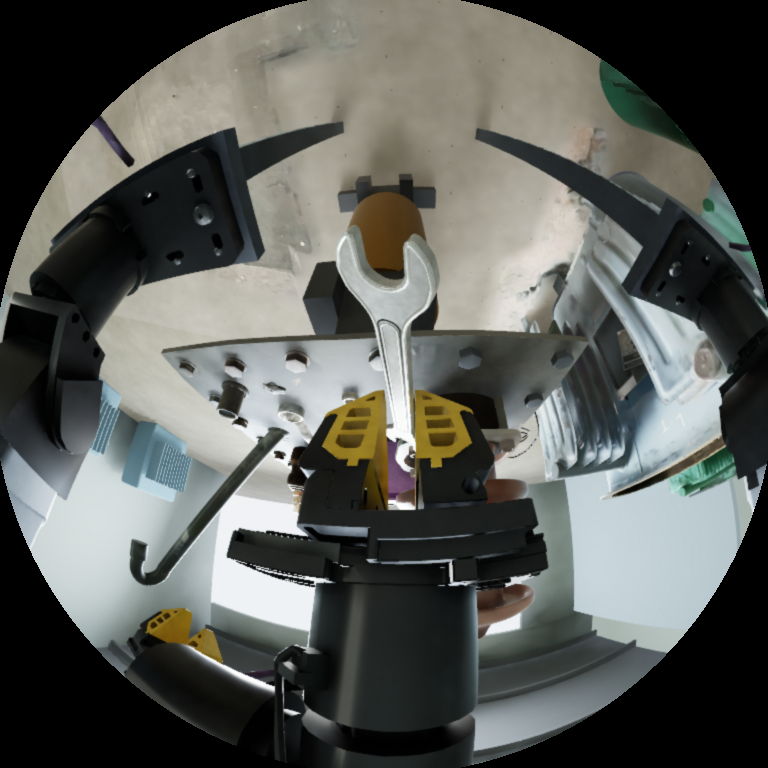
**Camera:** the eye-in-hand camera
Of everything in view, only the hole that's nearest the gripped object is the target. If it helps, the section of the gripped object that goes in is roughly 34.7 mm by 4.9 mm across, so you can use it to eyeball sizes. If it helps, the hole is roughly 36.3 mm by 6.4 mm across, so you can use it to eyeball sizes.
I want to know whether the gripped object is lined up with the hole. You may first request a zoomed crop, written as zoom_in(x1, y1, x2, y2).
zoom_in(300, 330, 510, 540)
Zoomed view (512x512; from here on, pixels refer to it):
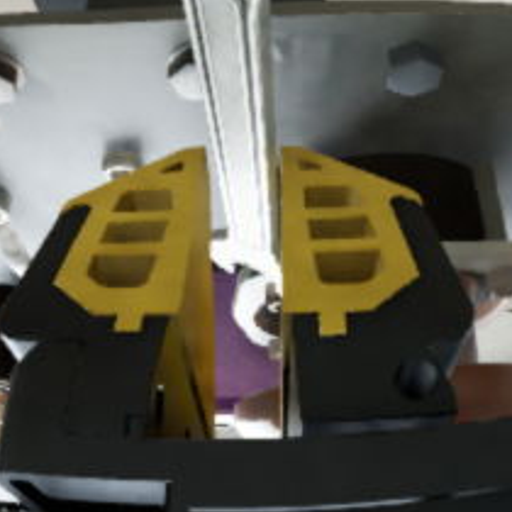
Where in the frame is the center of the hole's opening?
(244, 403)
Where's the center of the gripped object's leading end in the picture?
(257, 278)
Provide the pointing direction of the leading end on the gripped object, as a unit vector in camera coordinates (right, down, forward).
[0.11, 0.49, 0.86]
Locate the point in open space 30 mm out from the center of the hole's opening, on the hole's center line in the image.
(243, 393)
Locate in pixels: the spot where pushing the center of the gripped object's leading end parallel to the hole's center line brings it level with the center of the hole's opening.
(258, 368)
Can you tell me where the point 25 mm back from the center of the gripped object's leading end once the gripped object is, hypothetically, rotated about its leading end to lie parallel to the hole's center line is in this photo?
(257, 249)
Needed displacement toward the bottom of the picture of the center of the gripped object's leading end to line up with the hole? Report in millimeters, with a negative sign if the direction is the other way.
19
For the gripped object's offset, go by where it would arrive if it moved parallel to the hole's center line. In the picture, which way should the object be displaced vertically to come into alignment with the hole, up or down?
Down
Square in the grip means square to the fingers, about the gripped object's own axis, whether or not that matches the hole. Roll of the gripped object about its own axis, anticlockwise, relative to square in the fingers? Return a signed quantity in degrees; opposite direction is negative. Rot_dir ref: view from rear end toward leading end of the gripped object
-27.1
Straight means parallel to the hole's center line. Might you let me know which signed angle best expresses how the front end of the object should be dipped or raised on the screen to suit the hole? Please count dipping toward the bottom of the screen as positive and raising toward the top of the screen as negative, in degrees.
+3.5°
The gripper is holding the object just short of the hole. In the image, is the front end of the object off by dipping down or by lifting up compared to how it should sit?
up
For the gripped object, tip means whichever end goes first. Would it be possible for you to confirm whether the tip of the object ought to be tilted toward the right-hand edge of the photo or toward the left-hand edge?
It ought to be tilted toward the left-hand edge.
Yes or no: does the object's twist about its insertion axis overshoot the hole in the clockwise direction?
Yes
